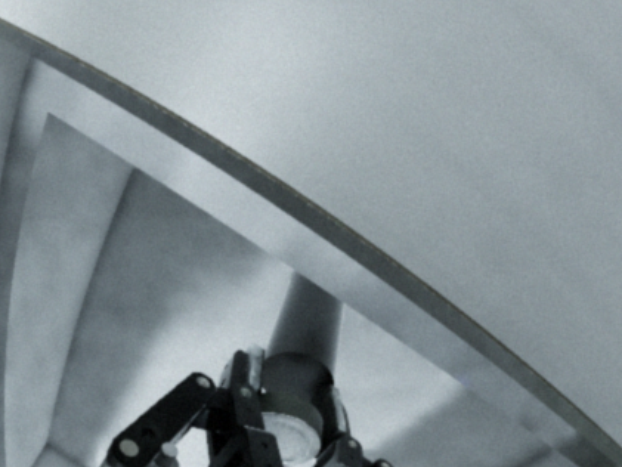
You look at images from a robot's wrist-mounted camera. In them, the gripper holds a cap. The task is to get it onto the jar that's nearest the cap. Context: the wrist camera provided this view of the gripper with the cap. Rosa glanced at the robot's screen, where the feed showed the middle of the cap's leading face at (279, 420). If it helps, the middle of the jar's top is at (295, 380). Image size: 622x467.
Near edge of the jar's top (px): (302, 353)
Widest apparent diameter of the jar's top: 77 px
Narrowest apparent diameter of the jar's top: 52 px
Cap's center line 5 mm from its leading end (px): (277, 429)
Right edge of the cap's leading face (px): (321, 428)
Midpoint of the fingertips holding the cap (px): (286, 375)
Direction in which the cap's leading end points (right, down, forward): [0.12, -0.58, 0.80]
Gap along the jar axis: 30 mm
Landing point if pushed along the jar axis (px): (290, 374)
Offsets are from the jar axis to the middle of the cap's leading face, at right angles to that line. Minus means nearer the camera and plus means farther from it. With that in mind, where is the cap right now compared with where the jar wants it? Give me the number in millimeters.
-4 mm
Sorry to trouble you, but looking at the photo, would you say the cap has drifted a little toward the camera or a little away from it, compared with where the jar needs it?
toward
